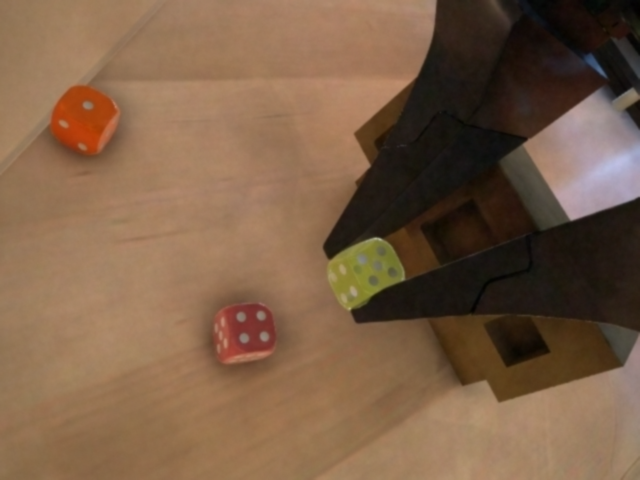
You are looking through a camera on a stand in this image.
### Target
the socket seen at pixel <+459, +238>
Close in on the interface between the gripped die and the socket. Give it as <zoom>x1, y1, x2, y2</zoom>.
<zoom>350, 130, 590, 370</zoom>
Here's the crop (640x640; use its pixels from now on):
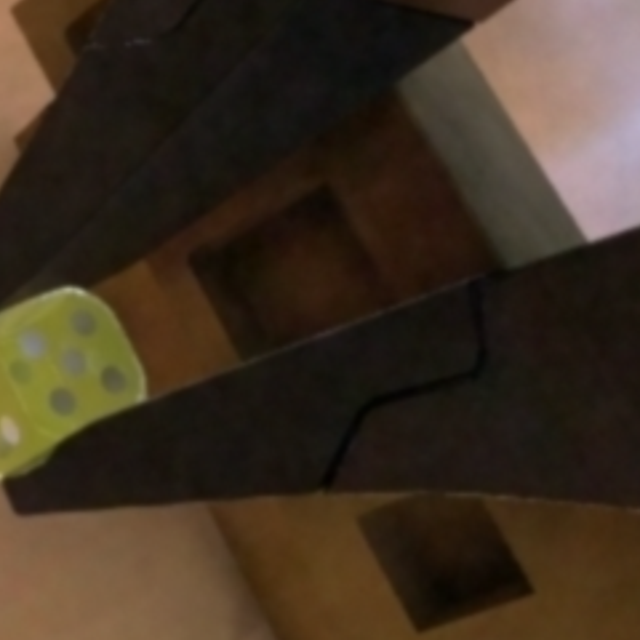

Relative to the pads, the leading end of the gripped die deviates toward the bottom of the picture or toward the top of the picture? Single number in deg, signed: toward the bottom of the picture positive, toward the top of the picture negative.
-1.7
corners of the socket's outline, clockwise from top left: [183, 256], [320, 169], [412, 328], [264, 404]

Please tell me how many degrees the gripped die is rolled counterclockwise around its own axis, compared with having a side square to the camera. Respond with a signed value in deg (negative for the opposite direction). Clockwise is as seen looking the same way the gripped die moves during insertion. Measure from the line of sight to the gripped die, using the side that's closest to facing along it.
7.4

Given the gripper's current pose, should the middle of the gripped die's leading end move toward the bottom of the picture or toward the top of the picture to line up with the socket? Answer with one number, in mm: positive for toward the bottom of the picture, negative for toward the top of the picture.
-1.2

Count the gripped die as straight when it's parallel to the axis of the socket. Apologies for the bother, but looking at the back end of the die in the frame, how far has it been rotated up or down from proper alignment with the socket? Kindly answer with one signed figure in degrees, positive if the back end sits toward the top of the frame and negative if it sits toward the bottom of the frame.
-4.5°

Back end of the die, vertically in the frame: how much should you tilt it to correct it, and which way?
4.5°, up
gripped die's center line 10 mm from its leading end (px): [15, 396]
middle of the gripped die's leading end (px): [96, 362]

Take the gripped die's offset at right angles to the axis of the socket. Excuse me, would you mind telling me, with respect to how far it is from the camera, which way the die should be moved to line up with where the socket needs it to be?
Nearer the camera

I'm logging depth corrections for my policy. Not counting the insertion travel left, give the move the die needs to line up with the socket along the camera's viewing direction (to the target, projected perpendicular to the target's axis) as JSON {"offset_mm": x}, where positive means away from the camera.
{"offset_mm": -12.6}
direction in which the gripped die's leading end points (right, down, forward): [0.83, -0.29, 0.47]
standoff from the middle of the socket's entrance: 19.3 mm
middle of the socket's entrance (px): [291, 290]
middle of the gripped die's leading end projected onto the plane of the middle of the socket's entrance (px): [191, 332]

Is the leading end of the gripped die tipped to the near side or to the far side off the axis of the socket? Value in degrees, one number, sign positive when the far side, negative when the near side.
-21.3

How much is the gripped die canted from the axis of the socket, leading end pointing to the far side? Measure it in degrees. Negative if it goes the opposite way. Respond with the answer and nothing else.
-21.3
